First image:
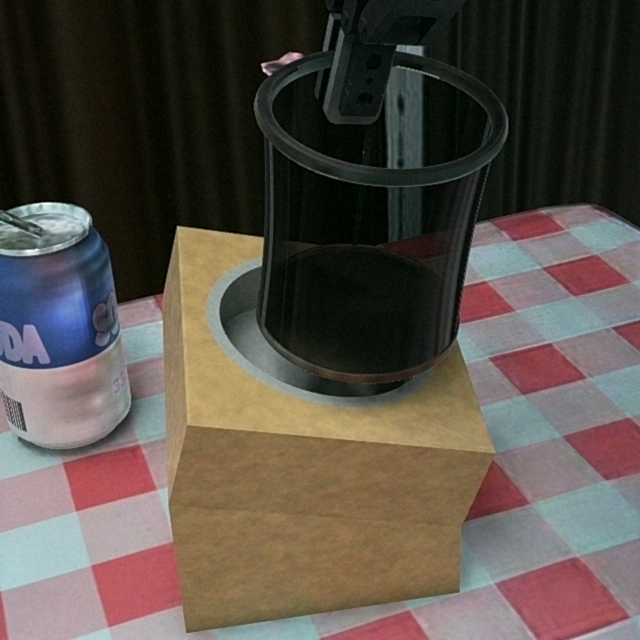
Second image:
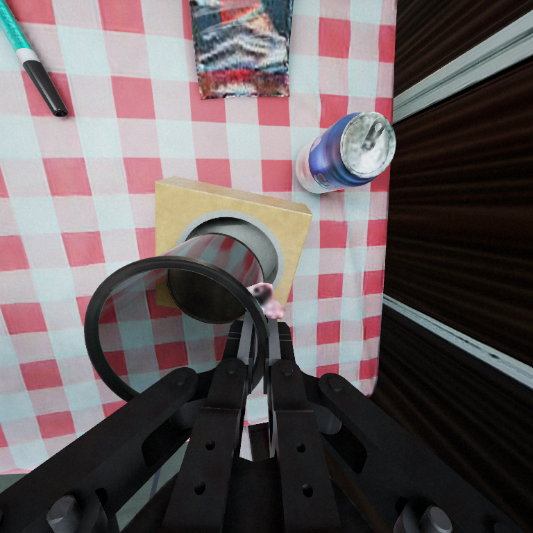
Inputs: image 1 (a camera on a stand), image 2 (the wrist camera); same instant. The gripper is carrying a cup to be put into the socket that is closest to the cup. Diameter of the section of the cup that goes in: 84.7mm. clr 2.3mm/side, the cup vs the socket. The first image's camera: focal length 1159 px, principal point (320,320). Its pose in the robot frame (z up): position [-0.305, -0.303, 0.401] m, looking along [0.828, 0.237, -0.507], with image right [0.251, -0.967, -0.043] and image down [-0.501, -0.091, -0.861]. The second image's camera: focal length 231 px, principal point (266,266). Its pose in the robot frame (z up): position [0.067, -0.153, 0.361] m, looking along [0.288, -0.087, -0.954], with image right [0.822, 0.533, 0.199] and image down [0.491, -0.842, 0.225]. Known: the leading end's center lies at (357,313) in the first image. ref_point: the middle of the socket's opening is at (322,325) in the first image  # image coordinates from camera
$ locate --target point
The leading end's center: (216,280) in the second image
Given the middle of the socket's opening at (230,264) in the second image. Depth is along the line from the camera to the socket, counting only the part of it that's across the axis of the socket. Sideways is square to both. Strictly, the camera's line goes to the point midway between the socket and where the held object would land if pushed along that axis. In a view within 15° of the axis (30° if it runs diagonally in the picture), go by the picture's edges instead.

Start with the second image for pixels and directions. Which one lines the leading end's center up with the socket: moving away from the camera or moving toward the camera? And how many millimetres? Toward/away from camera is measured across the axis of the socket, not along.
11 mm toward
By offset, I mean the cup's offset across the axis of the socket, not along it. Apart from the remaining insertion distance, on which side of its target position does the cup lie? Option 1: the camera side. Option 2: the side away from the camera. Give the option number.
2
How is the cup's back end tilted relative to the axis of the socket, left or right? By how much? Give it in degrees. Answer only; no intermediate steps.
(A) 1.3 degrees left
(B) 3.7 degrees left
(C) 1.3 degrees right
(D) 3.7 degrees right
B
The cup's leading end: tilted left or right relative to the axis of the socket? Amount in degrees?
3.7 degrees right
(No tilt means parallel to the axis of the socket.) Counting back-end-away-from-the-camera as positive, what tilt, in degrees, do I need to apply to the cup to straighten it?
9.8 degrees
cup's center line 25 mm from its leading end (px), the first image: (363,265)
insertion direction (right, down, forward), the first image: [-0.24, 0.77, 0.59]
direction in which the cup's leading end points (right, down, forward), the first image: [-0.07, 0.76, 0.65]
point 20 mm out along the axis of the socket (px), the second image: (226,274)
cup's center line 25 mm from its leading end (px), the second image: (209,291)
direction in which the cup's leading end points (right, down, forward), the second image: [0.00, -0.28, 0.96]
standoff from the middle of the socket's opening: 15 mm
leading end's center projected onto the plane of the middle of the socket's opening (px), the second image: (219,272)
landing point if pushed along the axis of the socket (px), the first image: (348,341)
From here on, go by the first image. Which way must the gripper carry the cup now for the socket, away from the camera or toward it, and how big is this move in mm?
Away from the camera, 5 mm.
